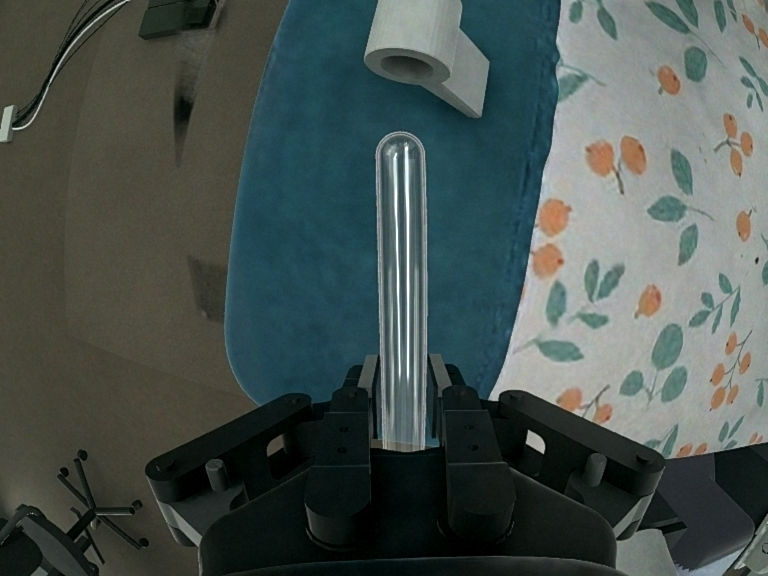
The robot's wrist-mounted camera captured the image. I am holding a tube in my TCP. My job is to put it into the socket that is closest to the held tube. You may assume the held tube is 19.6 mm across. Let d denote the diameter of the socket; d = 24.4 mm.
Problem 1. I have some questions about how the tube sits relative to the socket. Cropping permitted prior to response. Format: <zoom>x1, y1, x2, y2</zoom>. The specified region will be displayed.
<zoom>130, 0, 530, 400</zoom>
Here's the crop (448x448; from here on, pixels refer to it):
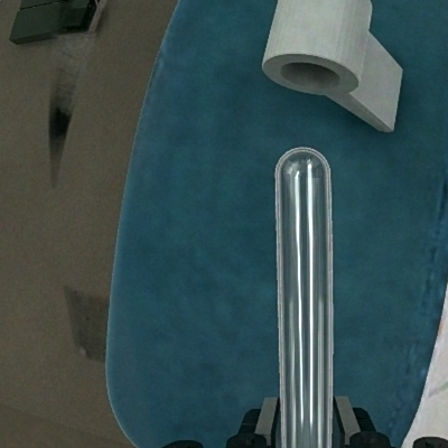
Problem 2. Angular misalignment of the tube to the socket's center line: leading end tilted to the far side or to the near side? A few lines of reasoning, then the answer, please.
If it were straight, the tube would be seen about 76° from end-on
It's seen about 74° from end-on
Its rear end leans 76 - 74 = 2° to the near side, so its leading end points to the far side
Final answer: Far side
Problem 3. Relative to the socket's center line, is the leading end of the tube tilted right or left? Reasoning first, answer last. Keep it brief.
Leading end at (302, 148)
50 mm back along its center line: (305, 285)
If it were straight, that would be at (276, 282)
The difference has a component of 28.9 px right
At about 2.79 px/mm, that's 28.9 / 2.79 = 10.4 mm
Its rear end leans asin(10.4 / 50) = 12° that way, so its leading end points left
Final answer: Left
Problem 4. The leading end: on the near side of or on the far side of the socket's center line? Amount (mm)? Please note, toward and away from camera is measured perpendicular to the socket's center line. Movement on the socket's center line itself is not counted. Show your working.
Leading end at (302, 148), socket at (310, 76)
Gap along the axis ≈ 32.8 mm
Pushed straight in, it lands at (318, 69)
Its miss has a component of 8.0 px to the near side
Scale that way ≈ 1.04 px/mm
Offset = 8.0 / 1.04 = 7.7 mm
Final answer: 7.7 mm to the near side
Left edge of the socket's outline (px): (279, 70)
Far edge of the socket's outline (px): (308, 87)
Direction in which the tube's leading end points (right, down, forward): [-0.02, -0.99, -0.17]
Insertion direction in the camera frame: [0.19, -0.96, -0.19]
